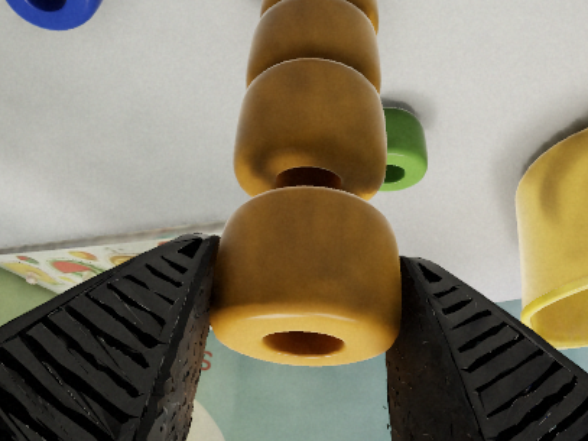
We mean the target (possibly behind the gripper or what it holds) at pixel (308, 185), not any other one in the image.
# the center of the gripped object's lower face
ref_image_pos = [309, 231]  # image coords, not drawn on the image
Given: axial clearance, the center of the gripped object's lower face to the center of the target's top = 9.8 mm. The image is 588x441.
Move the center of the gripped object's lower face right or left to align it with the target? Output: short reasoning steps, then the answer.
Leading end at [309, 231], target at [308, 185]
Gap along the axis ≈ 9.8 mm
Pushed straight on, it lands at [312, 179]
Its miss has a component of 3.7 px right
Scale that way ≈ 5.75 px/mm
Offset = 3.7 / 5.75 = 0.6 mm
So: Left
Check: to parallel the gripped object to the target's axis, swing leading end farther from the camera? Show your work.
If it were straight, the gripped object would be seen about 66° from end-on
It's seen about 58° from end-on
Its rear end leans 66 - 58 = 8° closer to the camera, so its leading end points farther from the camera
So: No
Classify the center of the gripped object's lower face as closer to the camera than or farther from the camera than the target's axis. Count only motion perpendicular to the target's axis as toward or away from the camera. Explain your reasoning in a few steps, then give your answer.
Leading end at [309, 231], target at [308, 185]
Gap along the axis ≈ 9.8 mm
Pushed straight on, it lands at [312, 179]
Its miss has a component of 6.3 px closer to the camera
Scale that way ≈ 2.89 px/mm
Offset = 6.3 / 2.89 = 2.2 mm
So: Closer
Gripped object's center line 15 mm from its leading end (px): [304, 318]
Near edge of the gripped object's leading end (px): [312, 180]
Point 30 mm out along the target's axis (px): [298, 358]
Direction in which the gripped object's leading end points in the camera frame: [0.08, -0.79, 0.61]
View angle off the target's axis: 60 degrees
